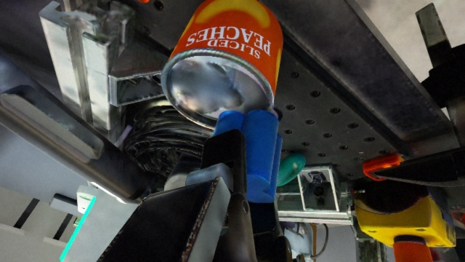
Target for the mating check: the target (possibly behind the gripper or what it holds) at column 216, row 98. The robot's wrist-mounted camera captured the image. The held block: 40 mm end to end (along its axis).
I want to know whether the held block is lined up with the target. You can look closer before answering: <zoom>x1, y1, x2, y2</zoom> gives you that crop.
<zoom>110, 0, 370, 260</zoom>
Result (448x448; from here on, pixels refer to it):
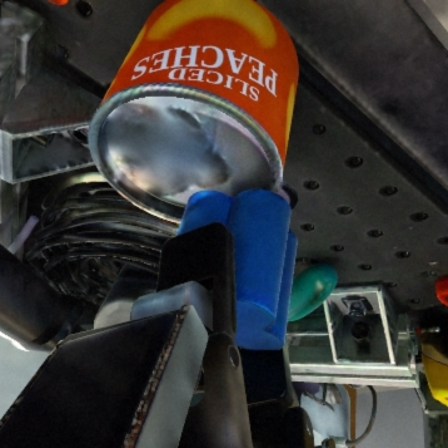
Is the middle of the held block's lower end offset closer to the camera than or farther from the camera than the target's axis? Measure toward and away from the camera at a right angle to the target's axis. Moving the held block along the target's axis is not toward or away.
farther
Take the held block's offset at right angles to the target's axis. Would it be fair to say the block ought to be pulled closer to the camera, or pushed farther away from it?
pulled
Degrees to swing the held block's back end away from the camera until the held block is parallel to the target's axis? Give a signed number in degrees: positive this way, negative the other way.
0
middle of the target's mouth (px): [183, 169]
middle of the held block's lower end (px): [243, 223]
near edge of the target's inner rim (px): [194, 99]
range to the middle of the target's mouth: 14.1 cm
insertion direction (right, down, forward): [0.21, -0.80, 0.57]
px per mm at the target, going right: 3.0
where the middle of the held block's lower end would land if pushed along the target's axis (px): [244, 219]
